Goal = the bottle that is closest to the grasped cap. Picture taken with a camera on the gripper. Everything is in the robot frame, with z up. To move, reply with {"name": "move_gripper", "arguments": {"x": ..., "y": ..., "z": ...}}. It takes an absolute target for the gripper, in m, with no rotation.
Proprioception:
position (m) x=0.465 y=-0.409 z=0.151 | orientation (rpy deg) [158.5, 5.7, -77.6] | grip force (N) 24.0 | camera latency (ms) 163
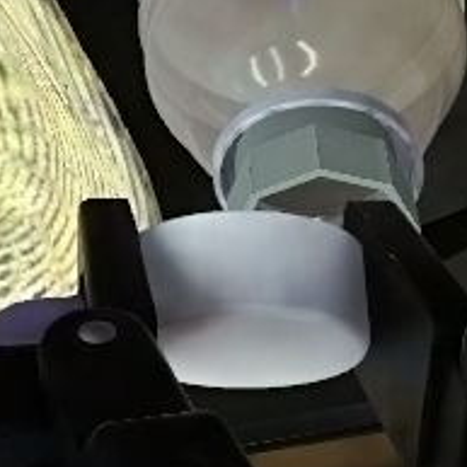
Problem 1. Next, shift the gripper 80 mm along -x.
{"name": "move_gripper", "arguments": {"x": 0.385, "y": -0.409, "z": 0.151}}
